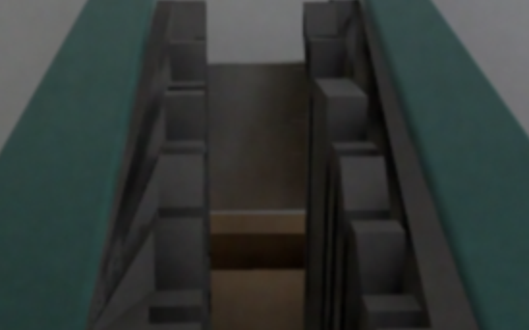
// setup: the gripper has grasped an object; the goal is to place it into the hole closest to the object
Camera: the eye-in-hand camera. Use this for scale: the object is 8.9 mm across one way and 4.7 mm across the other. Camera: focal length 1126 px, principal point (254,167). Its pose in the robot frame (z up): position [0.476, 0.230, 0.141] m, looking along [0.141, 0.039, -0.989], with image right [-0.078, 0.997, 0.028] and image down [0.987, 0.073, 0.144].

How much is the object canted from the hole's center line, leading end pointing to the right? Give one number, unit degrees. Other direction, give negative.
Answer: 0

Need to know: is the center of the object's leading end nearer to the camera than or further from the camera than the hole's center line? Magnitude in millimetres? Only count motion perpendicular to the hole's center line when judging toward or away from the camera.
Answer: nearer, 2.3 mm

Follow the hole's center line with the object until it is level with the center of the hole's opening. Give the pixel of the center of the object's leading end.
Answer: (250,266)

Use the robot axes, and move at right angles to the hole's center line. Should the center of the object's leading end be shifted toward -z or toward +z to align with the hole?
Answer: -z

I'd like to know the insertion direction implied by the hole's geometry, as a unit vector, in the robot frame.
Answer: [0.94, 0.07, -0.35]

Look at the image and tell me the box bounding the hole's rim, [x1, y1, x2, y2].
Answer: [192, 233, 312, 270]

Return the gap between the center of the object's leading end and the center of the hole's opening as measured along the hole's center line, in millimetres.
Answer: 7.1 mm

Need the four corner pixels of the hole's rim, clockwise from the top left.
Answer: (193,233), (307,233), (312,269), (192,270)

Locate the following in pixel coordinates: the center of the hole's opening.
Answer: (251,251)

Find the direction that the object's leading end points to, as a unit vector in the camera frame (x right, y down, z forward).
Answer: [0.00, 0.79, 0.61]

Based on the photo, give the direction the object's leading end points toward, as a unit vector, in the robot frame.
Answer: [0.87, 0.08, -0.49]

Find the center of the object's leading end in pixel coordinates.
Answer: (250,191)

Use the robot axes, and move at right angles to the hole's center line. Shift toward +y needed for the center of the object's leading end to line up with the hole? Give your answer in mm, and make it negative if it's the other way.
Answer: 0.1

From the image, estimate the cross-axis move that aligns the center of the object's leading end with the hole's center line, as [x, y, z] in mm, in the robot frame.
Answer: [-0.8, 0.1, -2.1]

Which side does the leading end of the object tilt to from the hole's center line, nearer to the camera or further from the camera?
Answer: further

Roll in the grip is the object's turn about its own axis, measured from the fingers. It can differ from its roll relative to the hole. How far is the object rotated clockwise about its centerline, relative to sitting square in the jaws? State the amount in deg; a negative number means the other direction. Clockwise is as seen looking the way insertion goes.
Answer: -1

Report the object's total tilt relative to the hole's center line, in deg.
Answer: 9 degrees
